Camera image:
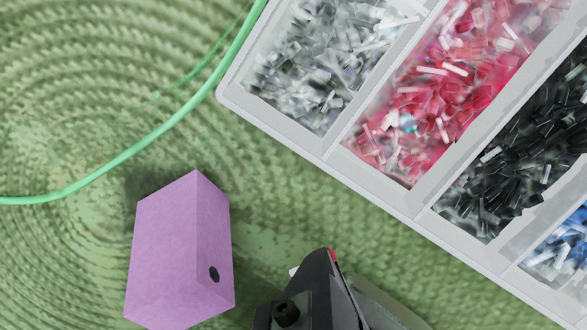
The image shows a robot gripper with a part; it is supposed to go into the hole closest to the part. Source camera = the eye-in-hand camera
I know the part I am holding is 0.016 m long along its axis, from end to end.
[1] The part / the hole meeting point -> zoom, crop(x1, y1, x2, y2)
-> crop(130, 130, 330, 330)
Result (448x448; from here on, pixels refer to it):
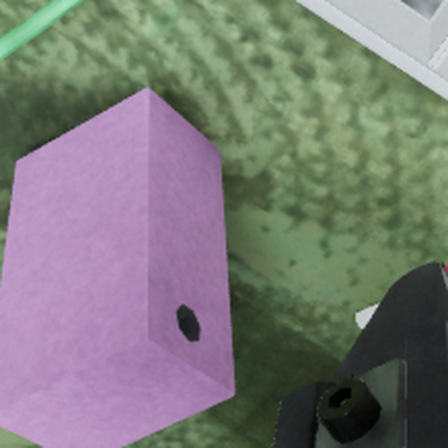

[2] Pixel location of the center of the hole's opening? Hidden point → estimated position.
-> (188, 323)

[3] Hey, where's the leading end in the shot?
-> (358, 321)

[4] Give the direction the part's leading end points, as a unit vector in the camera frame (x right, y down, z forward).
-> [-0.85, 0.45, 0.27]

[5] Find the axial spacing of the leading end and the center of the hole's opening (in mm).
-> 18.9

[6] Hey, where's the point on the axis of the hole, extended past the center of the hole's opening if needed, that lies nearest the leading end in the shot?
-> (304, 267)

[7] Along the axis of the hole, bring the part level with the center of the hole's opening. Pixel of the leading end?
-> (246, 373)

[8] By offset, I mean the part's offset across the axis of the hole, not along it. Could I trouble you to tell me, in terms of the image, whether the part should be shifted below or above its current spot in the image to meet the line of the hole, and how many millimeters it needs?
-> Above, 9.6 mm

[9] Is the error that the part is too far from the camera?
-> Yes

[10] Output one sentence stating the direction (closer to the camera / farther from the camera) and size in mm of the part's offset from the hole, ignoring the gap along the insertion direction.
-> The part is 9.6 mm farther from the camera.

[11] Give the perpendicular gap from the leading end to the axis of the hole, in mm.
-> 13.6
